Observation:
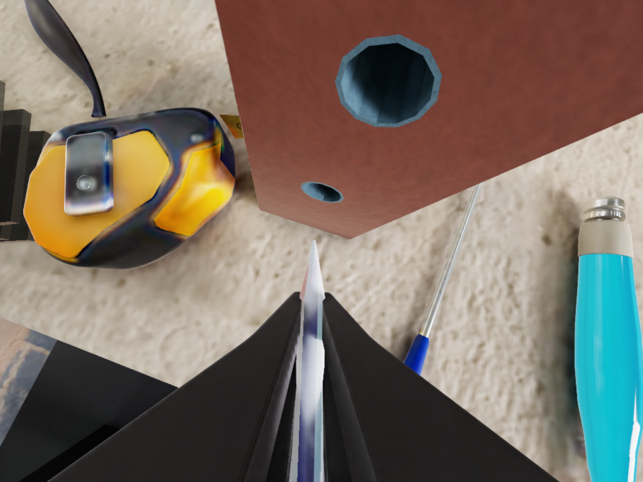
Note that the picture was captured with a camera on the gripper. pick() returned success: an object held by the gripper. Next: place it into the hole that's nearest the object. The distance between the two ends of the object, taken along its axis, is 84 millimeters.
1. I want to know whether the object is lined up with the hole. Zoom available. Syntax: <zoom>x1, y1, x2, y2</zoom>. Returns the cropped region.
<zoom>210, 180, 400, 370</zoom>
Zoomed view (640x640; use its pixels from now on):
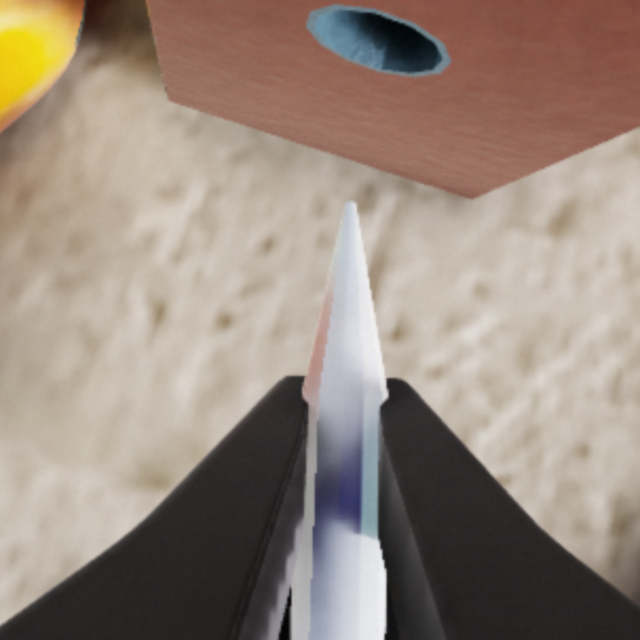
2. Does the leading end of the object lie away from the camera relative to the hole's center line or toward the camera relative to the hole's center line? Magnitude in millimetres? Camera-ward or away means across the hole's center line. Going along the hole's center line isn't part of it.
Away, 1 mm
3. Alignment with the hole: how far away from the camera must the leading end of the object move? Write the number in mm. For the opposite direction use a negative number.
-1
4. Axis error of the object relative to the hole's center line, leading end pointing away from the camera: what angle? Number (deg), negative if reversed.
8
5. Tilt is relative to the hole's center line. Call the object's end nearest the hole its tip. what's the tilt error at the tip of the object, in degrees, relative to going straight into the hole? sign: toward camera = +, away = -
-8°
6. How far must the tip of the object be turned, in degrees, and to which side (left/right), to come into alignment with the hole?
14 degrees, right
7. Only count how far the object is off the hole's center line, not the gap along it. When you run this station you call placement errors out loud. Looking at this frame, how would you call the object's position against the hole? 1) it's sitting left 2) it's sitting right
2
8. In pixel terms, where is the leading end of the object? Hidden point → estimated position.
(350, 203)
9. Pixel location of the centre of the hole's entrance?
(377, 43)
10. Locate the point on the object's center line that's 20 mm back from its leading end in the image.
(343, 424)
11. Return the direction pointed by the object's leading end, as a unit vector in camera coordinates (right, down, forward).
[0.02, -0.95, 0.31]
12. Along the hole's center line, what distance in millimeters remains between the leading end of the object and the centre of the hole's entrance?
15 mm
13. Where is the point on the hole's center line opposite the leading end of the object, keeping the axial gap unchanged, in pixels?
(332, 195)
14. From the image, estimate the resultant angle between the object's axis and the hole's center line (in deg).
16 degrees
